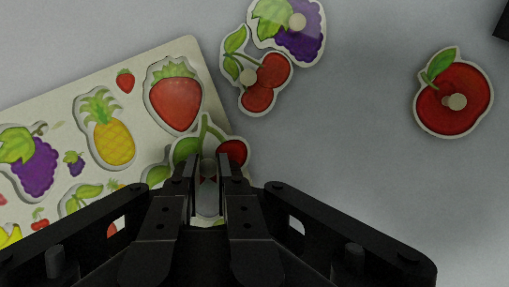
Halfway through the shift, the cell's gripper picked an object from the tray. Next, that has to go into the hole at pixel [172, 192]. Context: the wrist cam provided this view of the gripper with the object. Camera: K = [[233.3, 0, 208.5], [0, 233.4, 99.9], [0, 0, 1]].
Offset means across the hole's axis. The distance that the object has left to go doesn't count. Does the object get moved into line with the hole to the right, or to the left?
left
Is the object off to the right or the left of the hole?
It's off to the right.
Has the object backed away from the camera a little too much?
No
